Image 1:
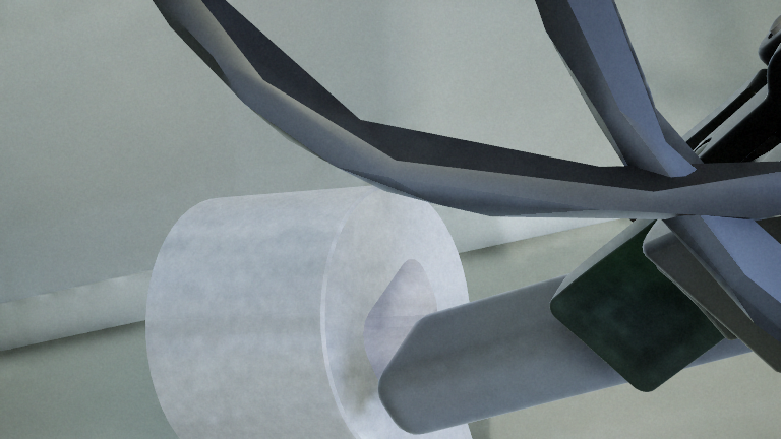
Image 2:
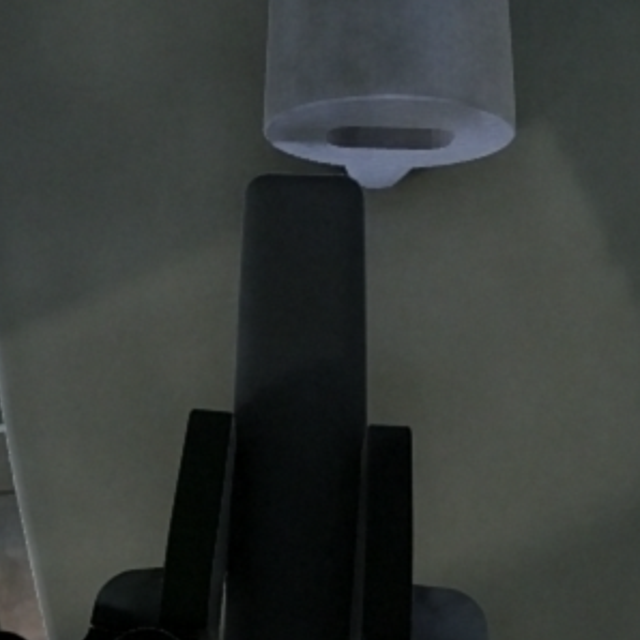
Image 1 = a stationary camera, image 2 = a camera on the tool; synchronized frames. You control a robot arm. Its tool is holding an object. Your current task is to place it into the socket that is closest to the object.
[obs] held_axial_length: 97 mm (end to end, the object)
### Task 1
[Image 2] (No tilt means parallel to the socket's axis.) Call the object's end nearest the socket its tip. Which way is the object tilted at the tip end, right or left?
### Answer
Left
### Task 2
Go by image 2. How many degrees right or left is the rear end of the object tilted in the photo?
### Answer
2° right.
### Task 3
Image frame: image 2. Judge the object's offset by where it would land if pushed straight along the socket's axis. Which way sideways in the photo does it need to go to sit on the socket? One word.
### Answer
right
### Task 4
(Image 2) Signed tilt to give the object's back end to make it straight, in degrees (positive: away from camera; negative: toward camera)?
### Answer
+12°
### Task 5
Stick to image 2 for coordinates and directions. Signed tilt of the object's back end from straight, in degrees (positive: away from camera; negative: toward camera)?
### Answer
-12°
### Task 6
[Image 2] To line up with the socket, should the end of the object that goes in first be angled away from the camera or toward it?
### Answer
toward
